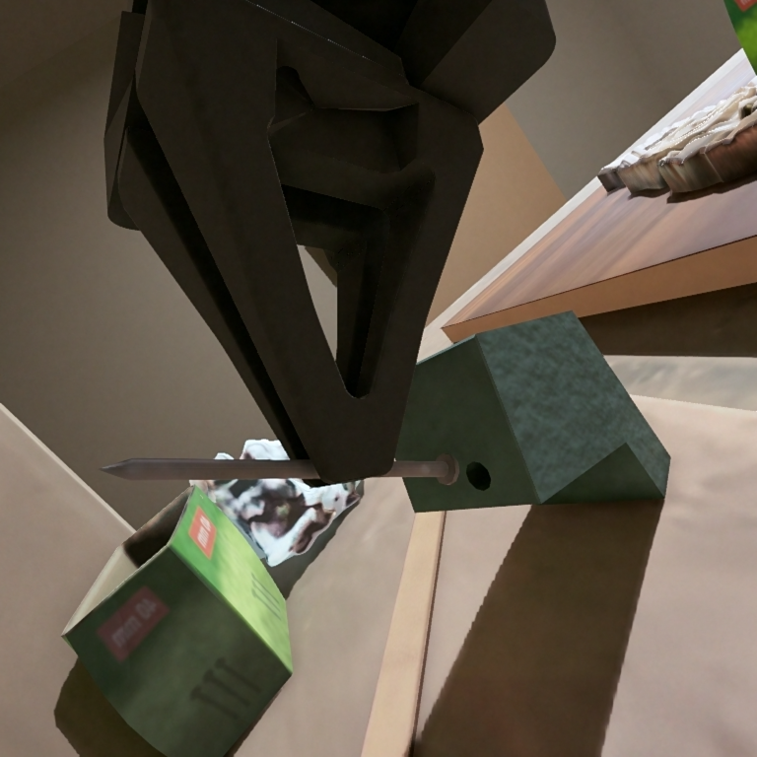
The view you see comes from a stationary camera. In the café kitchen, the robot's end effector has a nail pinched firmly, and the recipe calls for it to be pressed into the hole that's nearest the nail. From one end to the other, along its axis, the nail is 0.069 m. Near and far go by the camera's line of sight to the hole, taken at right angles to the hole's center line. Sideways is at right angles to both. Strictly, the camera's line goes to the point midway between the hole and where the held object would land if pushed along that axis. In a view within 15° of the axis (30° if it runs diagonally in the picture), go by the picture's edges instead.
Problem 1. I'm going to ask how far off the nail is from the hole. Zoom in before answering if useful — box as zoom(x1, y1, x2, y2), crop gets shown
zoom(380, 370, 540, 530)
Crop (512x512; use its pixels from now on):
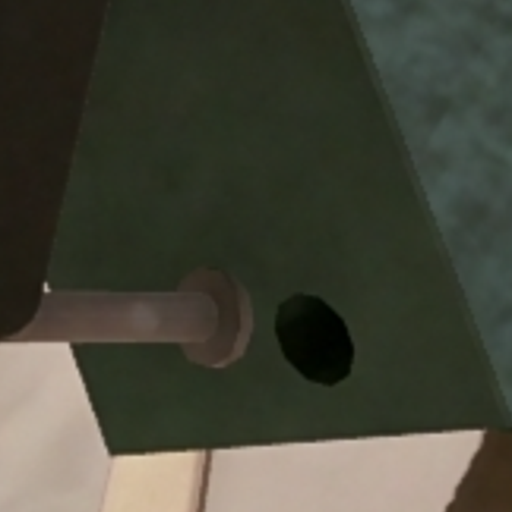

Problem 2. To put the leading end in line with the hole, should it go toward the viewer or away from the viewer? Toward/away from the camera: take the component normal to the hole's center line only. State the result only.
Away

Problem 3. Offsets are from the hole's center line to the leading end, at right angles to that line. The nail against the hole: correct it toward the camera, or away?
away

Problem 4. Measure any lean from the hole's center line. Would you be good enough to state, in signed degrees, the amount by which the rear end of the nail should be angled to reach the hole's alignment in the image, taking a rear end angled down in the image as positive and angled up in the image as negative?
+18°

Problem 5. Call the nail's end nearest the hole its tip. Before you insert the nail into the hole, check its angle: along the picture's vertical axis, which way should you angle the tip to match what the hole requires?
Up

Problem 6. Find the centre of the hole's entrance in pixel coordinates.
(313, 339)

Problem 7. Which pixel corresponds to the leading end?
(217, 316)

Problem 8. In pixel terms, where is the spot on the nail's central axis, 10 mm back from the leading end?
(110, 316)

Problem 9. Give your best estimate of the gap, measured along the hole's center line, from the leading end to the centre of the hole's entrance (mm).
11.5

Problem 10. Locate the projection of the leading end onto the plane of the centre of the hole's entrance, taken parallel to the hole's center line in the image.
(316, 266)
